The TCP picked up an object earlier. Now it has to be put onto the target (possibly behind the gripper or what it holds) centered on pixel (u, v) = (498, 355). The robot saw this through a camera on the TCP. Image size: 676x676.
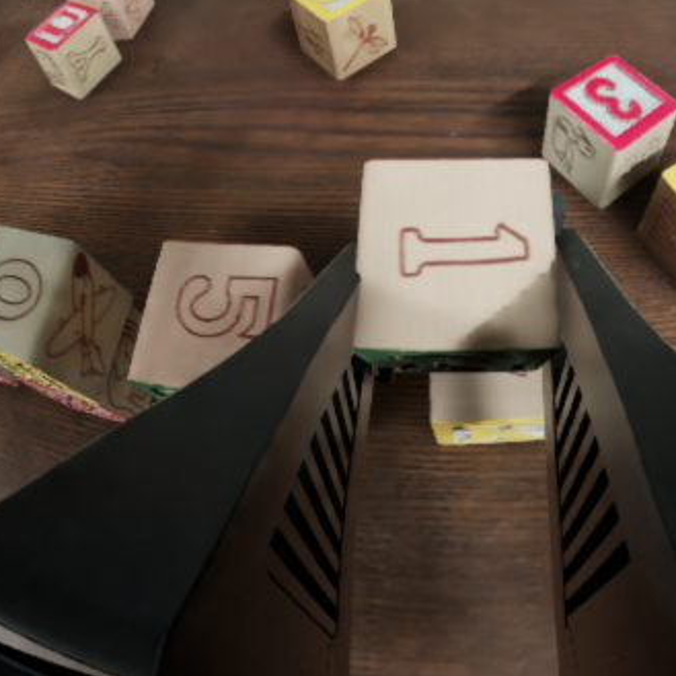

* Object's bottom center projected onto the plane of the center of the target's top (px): (459, 330)
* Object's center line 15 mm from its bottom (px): (457, 276)
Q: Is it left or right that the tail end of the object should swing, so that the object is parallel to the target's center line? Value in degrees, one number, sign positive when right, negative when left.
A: -1.3
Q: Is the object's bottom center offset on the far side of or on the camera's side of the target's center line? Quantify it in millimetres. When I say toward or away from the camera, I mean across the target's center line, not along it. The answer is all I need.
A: 6 mm to the far side
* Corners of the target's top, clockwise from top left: (429, 296), (558, 290), (574, 415), (430, 424)
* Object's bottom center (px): (457, 296)
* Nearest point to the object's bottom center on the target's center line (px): (502, 325)
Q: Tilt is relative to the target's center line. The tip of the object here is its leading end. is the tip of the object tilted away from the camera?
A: yes
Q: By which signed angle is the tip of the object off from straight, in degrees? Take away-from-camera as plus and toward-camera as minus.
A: +10.6°
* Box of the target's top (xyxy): [429, 290, 574, 424]
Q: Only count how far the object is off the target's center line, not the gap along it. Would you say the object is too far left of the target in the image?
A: Yes
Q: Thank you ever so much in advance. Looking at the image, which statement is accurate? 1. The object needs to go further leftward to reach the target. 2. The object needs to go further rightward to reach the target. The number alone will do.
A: 2
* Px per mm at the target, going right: 4.6
